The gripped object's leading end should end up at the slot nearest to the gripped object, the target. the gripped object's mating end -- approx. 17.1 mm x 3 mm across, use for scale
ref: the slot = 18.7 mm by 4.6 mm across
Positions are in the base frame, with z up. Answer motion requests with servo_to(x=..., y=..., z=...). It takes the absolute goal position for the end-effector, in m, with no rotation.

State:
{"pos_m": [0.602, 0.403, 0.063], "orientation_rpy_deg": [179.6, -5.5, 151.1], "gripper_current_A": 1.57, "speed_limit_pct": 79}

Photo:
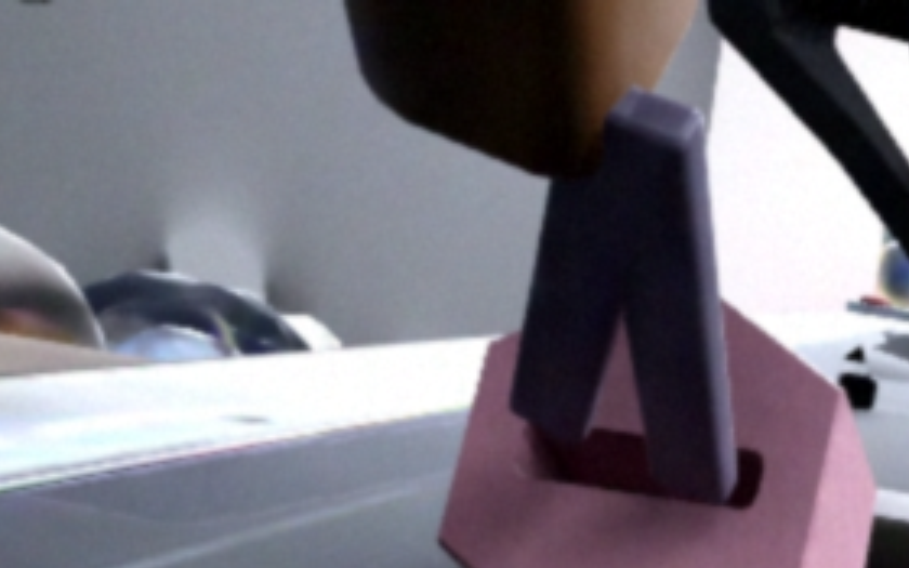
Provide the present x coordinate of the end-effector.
0.602
